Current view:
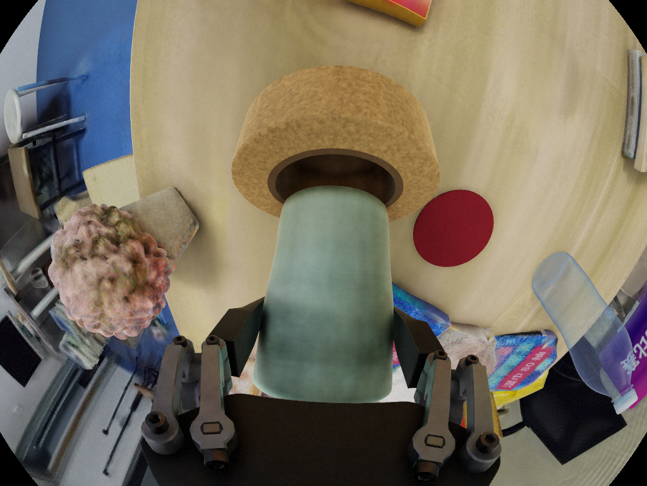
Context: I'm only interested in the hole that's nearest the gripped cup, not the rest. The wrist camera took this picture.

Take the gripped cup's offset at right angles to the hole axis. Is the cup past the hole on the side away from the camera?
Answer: Yes

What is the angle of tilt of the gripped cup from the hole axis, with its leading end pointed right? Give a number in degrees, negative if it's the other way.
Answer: 1

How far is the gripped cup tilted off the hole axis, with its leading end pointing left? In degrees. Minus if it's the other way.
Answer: -1

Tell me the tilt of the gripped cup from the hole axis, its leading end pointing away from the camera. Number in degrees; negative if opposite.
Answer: -3

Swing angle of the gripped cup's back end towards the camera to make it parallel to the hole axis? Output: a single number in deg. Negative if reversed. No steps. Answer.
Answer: 3
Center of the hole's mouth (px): (335, 190)
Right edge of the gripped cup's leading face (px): (383, 210)
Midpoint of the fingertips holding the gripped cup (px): (328, 302)
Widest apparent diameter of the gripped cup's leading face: 98 px
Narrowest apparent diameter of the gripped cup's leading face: 40 px
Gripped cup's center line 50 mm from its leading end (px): (330, 286)
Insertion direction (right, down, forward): [0.05, -0.95, 0.31]
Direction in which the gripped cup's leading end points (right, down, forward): [0.07, -0.96, 0.27]
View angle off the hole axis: 60°
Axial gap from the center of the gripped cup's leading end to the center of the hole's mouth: 2.7 mm
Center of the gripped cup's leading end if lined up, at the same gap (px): (335, 194)
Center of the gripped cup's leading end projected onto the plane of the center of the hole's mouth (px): (335, 203)
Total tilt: 3°
